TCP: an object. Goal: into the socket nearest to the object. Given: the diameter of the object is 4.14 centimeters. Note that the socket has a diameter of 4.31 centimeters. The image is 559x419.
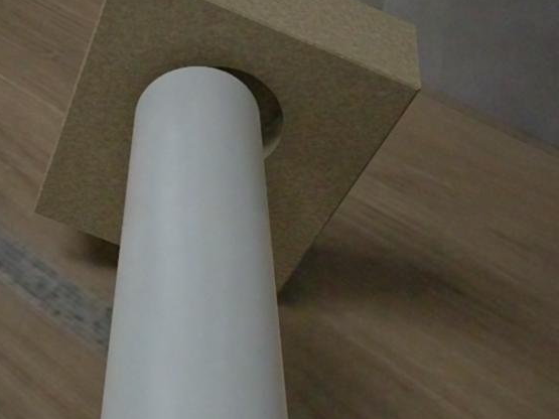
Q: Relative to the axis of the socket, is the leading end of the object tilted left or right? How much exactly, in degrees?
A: Left, 8°
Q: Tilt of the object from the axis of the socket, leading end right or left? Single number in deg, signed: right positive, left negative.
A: -8
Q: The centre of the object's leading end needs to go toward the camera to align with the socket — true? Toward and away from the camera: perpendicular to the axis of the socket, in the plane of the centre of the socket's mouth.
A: No
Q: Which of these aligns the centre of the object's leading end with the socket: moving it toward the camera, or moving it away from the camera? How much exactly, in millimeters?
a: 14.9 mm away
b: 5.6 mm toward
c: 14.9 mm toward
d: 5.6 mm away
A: d
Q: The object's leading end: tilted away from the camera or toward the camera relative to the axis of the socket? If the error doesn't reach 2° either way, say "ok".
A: Away
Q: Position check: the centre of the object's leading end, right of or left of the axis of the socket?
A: Left
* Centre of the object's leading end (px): (197, 118)
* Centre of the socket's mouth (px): (221, 121)
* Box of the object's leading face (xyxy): [135, 64, 258, 167]
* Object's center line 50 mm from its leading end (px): (196, 214)
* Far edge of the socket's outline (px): (209, 168)
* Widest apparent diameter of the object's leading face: 123 px
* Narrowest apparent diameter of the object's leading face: 103 px
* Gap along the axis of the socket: 9.7 mm
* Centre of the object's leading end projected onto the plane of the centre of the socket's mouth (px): (201, 102)
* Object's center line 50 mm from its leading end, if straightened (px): (171, 215)
